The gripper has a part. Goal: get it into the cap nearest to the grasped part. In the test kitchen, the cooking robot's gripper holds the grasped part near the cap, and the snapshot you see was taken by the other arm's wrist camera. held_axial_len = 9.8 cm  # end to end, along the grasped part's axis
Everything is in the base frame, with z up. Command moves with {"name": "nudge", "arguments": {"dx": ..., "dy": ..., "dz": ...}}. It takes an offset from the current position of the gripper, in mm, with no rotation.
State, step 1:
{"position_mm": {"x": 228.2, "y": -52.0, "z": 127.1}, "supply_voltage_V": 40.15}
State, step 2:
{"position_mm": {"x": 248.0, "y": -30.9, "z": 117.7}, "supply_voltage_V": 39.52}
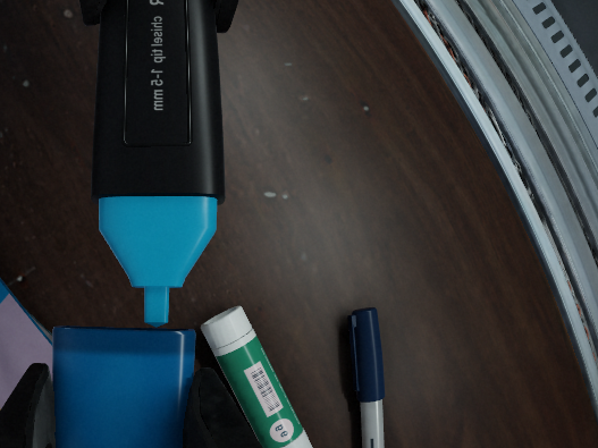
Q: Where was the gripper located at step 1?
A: {"x": 228.2, "y": -52.0, "z": 127.1}
